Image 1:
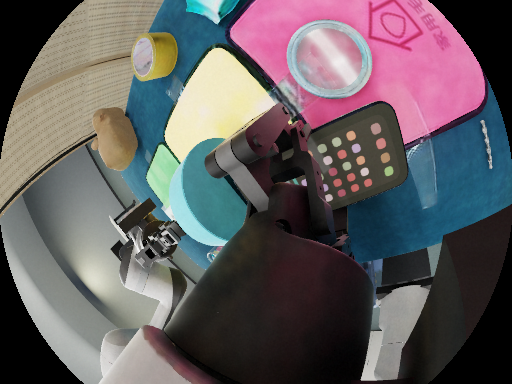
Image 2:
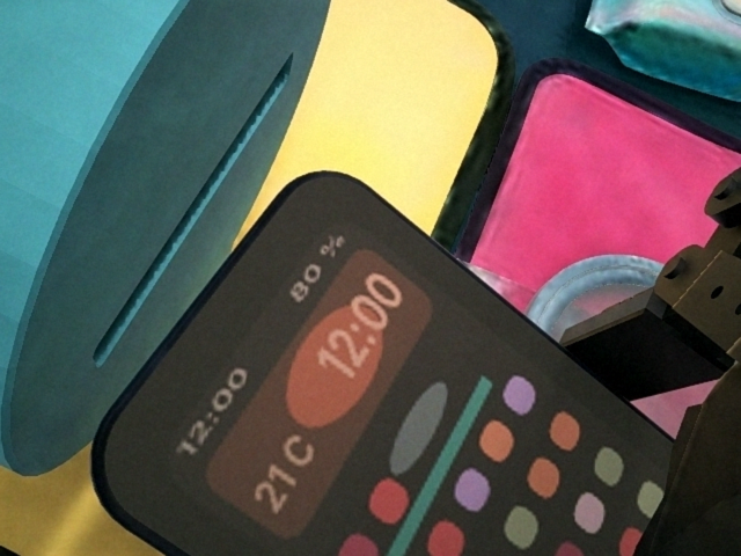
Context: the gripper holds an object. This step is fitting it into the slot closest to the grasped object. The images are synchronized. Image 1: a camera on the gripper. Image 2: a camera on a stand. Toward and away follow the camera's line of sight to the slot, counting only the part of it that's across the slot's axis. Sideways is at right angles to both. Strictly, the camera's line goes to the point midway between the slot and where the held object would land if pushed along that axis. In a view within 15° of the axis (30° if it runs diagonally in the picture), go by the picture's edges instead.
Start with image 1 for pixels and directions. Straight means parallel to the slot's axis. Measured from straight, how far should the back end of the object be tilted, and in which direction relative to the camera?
14°, toward the camera
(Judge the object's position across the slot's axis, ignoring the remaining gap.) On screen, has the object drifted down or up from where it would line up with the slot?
Down
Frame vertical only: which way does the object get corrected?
Toward the top
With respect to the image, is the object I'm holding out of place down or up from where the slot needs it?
down
